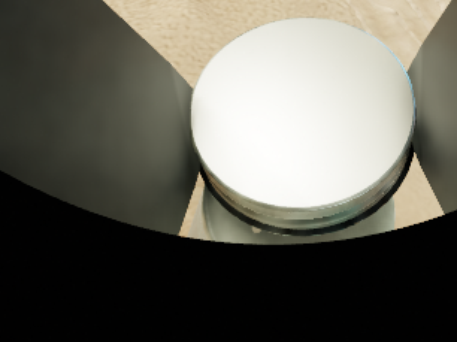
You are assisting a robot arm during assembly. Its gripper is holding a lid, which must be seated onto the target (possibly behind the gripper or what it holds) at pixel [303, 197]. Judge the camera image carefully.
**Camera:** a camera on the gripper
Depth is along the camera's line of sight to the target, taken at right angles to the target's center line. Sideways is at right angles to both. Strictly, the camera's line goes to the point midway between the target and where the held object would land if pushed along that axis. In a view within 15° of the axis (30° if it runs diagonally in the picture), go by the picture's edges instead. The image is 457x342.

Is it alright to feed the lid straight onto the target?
No. Swing the lid's top 14 degrees right and 8 degrees farther from the camera, pivoting on its bottom. Move the lid 0.54 cm right and 1.05 cm closer to the camera. Then push it straight on.
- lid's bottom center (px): [305, 129]
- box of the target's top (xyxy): [202, 114, 395, 300]
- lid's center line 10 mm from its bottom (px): [302, 102]
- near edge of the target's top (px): [261, 290]
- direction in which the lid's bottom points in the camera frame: [0.01, 0.54, 0.84]
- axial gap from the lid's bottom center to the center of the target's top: 0.62 cm
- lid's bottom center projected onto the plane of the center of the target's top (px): [298, 144]
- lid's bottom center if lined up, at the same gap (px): [310, 184]
